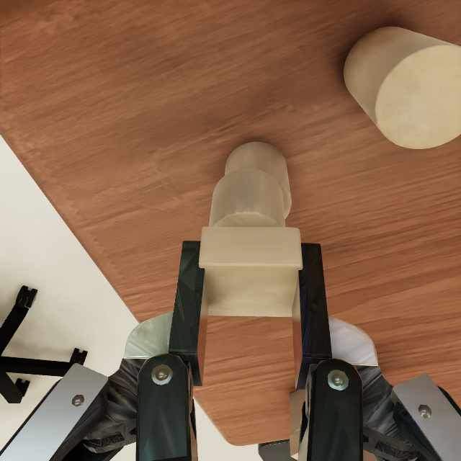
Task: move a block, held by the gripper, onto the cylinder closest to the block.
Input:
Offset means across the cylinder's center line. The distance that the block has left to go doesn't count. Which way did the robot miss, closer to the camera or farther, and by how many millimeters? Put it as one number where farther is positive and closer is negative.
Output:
-8 mm
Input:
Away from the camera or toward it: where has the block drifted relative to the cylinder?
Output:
Toward it
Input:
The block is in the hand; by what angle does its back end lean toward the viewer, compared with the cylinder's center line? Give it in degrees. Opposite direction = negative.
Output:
-12
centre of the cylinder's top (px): (246, 244)
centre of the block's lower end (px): (251, 255)
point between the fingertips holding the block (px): (251, 259)
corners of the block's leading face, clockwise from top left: (201, 225), (301, 225), (294, 281), (208, 280)
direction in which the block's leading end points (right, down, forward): [0.03, -0.76, 0.65]
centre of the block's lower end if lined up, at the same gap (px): (245, 273)
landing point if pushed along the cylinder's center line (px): (251, 226)
